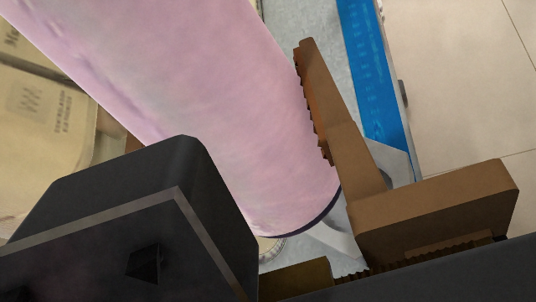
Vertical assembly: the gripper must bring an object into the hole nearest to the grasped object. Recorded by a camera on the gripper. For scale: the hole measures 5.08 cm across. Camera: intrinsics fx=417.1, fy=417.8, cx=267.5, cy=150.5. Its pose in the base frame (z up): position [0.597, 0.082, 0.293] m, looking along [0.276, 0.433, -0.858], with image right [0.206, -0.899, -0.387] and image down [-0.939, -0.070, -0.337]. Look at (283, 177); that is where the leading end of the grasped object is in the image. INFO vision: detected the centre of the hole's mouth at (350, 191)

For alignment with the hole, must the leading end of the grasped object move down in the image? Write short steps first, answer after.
Bottom at (283, 177), hole at (350, 191)
Gap along the axis ≈ 110.0 mm
Pushed straight in, it lands at (349, 229)
Its miss has a component of 38.0 px down in the image
Scale that way ≈ 1.62 px/mm
Offset = 38.0 / 1.62 = 23.5 mm
So: no
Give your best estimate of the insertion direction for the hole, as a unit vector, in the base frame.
[0.00, 0.00, -1.00]
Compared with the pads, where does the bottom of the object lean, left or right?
right
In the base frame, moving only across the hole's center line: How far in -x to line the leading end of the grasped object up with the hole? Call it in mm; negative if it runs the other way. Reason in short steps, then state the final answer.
Move right ≈ 2.7 mm, along [0.22, -0.97, 0.00]
Move down in the image ≈ -23.4 mm, along [-0.97, -0.22, 0.00]
x: 2.7 × 0.22 + -23.4 × -0.97 = 23.3 mm
So: -23.3
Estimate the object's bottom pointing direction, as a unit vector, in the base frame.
[-0.16, -0.06, -0.99]
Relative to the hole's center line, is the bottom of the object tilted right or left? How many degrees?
right, 1°
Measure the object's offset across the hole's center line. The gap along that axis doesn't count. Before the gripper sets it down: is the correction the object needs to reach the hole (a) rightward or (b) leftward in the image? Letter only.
a
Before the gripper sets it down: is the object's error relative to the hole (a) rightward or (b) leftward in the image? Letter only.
b
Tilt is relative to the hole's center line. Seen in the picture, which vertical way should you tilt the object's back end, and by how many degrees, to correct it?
Down, 9°
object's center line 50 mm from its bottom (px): (217, 100)
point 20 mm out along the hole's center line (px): (343, 182)
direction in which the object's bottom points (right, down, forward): [0.40, 0.48, 0.78]
